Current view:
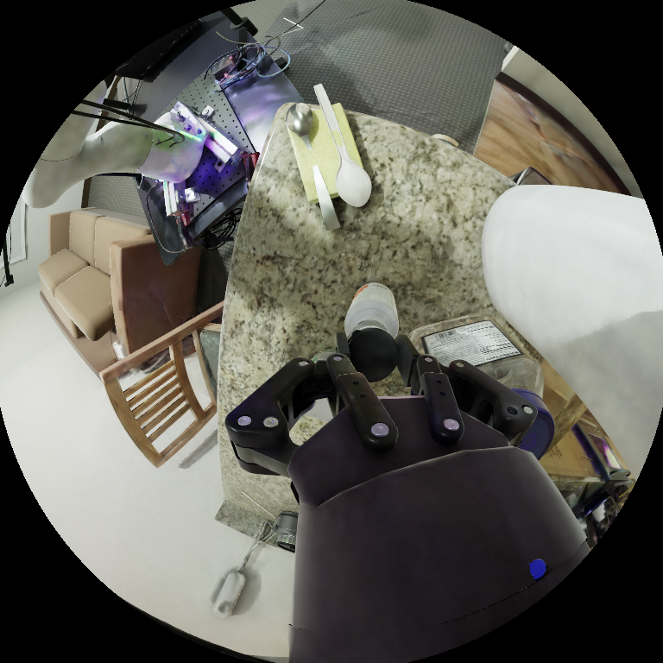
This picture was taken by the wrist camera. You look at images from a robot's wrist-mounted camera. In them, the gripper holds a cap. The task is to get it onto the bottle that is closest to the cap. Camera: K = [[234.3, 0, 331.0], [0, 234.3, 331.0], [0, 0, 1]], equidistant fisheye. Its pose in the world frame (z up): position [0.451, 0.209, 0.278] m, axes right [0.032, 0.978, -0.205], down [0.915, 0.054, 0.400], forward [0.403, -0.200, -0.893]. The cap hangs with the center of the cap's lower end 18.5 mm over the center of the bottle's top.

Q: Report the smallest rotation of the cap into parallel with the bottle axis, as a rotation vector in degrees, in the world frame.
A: [11, 15, 0]
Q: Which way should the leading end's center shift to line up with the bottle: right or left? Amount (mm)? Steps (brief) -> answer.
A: Leading end at (368, 351), bottle at (369, 337)
Gap along the axis ≈ 18.5 mm
Pushed straight on, it lands at (370, 340)
Its miss has a component of 0.8 px right
Scale that way ≈ 1.21 px/mm
Offset = 0.8 / 1.21 = 0.7 mm
Answer: left, 0.7 mm
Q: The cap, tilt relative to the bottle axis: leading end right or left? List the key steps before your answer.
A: Leading end at (368, 351)
10 mm back along its center line: (370, 355)
If it were straight, that would be at (368, 358)
The difference has a component of 2.4 px right
At about 1.39 px/mm, that's 2.4 / 1.39 = 1.7 mm
Its tail end leans asin(1.7 / 10) = 10° that way, so its leading end points left
Answer: left
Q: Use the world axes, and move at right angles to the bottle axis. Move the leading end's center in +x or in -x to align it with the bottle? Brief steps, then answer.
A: Move right ≈ -0.7 mm, along [0.08, 1.00, 0.00]
Move away from the camera ≈ -2.8 mm, along [1.00, -0.08, 0.00]
x: -0.7 × 0.08 + -2.8 × 1.0 = -2.9 mm
Answer: -x
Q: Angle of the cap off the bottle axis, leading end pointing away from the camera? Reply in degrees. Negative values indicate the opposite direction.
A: 16
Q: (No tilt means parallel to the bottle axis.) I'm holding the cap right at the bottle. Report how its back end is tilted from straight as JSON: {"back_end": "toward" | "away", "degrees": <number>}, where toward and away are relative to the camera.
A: {"back_end": "toward", "degrees": 16}
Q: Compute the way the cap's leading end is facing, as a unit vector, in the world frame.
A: [0.26, -0.19, -0.95]
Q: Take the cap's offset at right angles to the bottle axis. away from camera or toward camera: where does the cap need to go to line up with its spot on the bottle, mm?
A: toward camera, 2.8 mm
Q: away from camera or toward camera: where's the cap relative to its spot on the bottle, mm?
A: away from camera, 2.8 mm
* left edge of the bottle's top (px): (350, 335)
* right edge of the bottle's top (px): (389, 340)
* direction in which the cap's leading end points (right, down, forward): [0.01, -0.16, 0.99]
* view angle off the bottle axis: 25°
